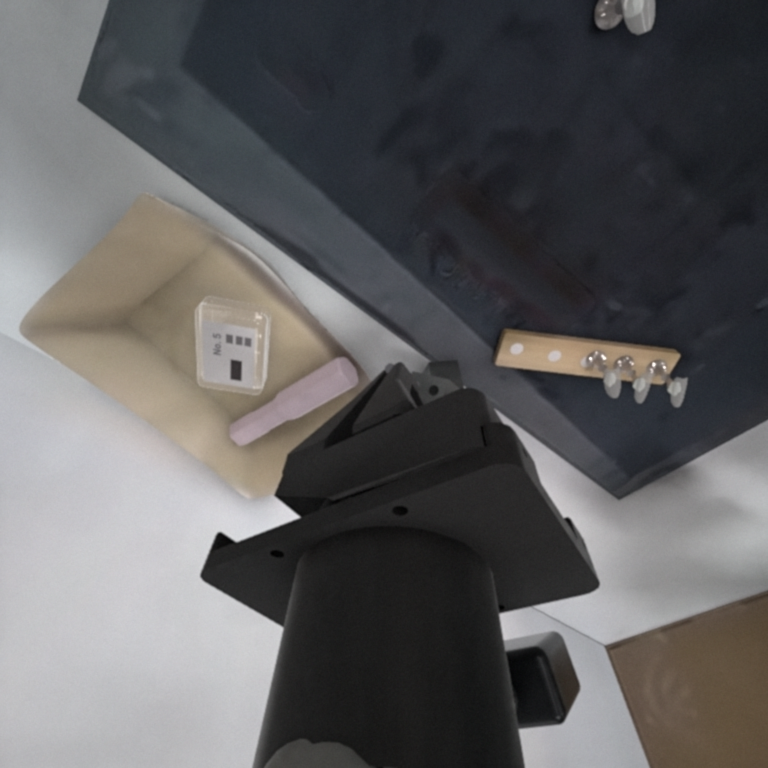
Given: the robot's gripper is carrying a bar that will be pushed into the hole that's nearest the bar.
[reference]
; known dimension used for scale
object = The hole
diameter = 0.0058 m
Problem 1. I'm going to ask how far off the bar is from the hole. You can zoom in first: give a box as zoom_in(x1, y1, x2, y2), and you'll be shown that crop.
zoom_in(370, 330, 470, 430)
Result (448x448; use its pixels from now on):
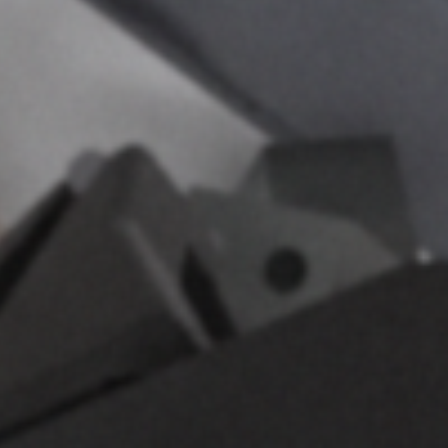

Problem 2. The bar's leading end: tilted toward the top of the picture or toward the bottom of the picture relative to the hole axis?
down

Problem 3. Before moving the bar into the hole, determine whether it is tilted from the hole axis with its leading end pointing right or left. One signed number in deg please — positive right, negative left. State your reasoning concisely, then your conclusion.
Leading end at (202, 249)
20 mm back along its center line: (116, 192)
If it were straight, that would be at (132, 202)
The difference has a component of 16.4 px left
At about 8.7 px/mm, that's 16.4 / 8.7 = 1.9 mm
Its rear end leans asin(1.9 / 20) = 5° that way, so its leading end points right
Answer: 5
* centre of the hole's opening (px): (285, 270)
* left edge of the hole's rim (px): (261, 273)
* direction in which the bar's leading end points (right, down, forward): [0.51, 0.31, 0.80]
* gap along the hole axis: 10.3 mm
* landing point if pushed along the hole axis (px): (233, 270)
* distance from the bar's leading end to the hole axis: 6.5 mm
